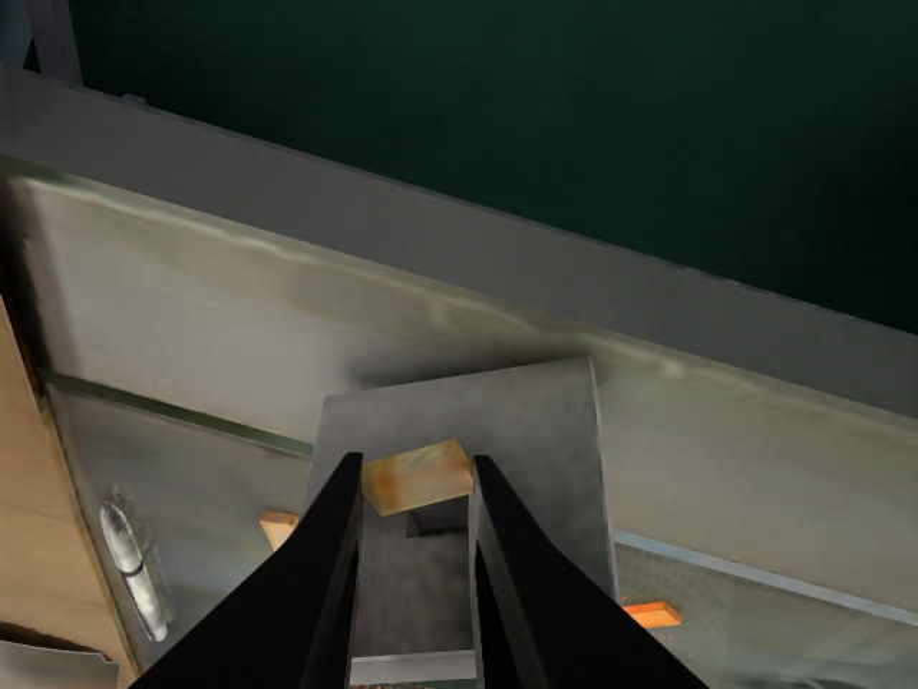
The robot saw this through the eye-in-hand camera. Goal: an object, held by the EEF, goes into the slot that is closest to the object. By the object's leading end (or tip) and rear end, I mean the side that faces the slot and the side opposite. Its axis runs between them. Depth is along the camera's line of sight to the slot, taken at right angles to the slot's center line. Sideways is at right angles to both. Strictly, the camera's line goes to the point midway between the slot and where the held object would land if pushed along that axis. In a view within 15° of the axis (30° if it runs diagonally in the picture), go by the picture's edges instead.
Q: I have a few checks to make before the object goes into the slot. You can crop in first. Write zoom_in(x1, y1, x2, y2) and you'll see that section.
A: zoom_in(360, 380, 600, 620)
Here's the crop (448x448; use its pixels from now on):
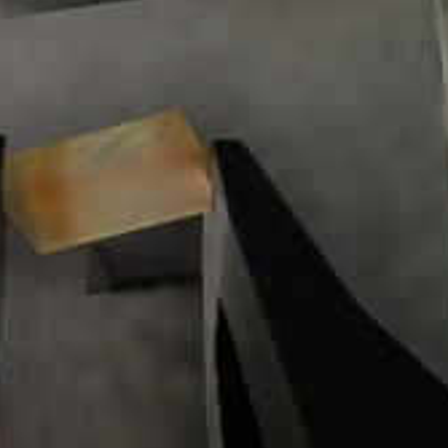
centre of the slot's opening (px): (186, 259)
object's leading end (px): (130, 216)
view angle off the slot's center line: 35 degrees
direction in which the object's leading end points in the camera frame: [0.33, 0.64, 0.69]
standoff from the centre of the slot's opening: 1.20 cm
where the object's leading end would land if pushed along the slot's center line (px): (164, 277)
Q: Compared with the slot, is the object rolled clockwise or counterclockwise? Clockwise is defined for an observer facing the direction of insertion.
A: counterclockwise
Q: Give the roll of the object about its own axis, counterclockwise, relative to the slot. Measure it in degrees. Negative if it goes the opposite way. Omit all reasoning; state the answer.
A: 6
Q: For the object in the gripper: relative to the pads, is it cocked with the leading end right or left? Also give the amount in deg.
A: right, 23 degrees
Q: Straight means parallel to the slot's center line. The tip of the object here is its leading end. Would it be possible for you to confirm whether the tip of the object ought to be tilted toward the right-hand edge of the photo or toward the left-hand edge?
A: It ought to be tilted toward the left-hand edge.
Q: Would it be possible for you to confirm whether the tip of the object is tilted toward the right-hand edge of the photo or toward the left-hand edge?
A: It is tilted toward the right-hand edge.
